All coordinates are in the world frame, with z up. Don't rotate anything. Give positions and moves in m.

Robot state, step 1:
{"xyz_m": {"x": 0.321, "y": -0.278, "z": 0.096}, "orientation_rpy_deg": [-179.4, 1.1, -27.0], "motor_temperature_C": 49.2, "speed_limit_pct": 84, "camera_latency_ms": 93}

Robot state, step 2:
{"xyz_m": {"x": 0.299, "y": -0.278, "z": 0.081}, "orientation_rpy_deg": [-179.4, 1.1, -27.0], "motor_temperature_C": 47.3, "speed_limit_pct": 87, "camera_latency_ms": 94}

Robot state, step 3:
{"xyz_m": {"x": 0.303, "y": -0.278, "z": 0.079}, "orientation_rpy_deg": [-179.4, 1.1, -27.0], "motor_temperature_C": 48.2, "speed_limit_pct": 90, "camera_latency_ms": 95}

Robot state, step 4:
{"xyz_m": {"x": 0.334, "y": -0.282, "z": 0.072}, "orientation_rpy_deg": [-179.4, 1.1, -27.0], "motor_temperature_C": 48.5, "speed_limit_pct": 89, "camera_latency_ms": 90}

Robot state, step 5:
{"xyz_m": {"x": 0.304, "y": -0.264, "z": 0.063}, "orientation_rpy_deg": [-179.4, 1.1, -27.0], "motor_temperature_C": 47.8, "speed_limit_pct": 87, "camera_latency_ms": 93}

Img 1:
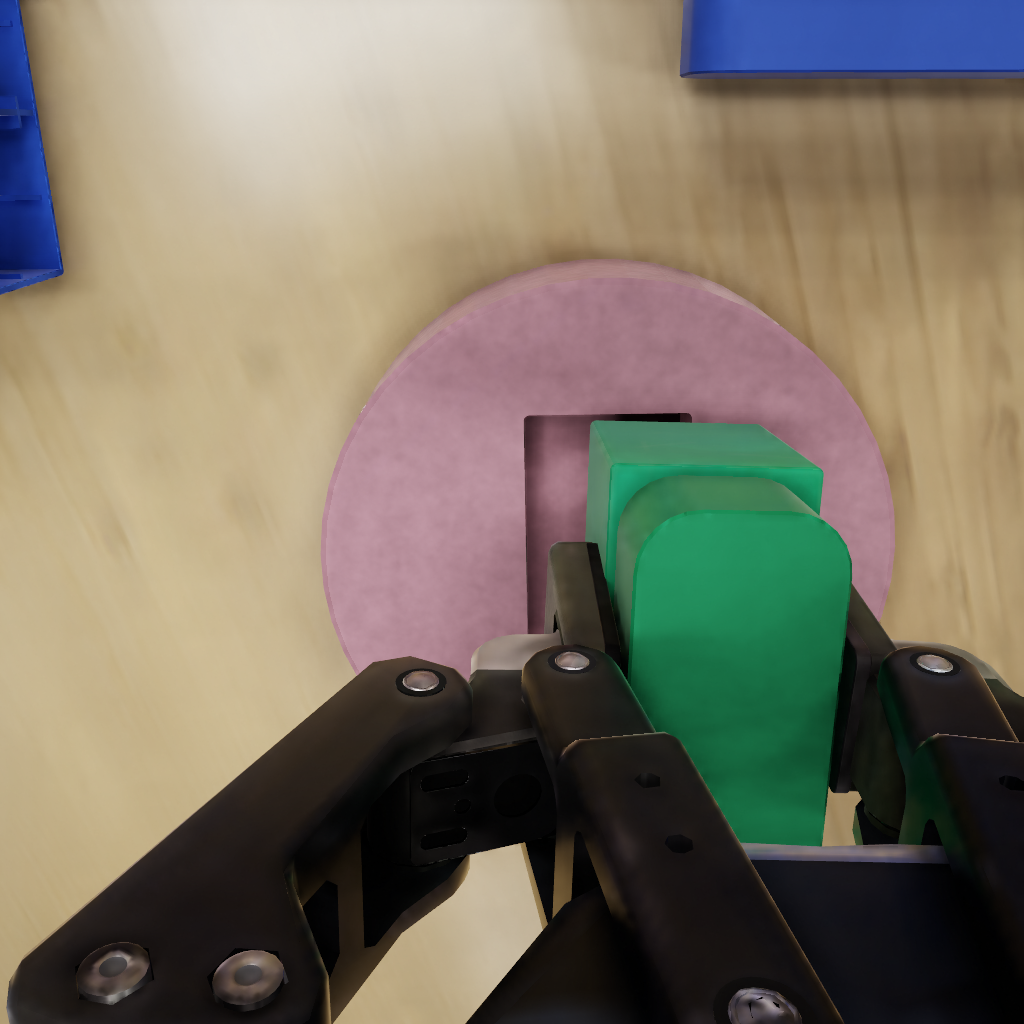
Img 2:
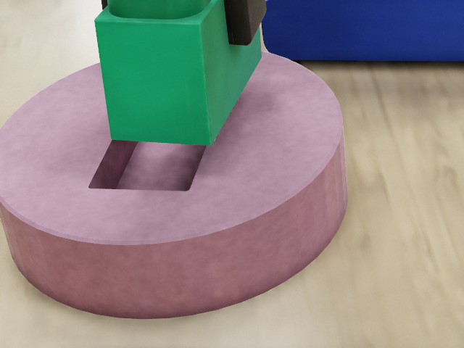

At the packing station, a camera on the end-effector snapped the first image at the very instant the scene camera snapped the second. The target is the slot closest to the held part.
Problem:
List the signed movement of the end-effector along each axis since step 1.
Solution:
{"x": -0.017, "y": 0.014, "z": -0.033}
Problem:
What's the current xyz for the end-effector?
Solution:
{"x": 0.304, "y": -0.264, "z": 0.063}
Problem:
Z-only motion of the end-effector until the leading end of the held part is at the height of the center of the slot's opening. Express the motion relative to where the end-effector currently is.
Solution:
{"x": 0.000, "y": 0.000, "z": -0.012}
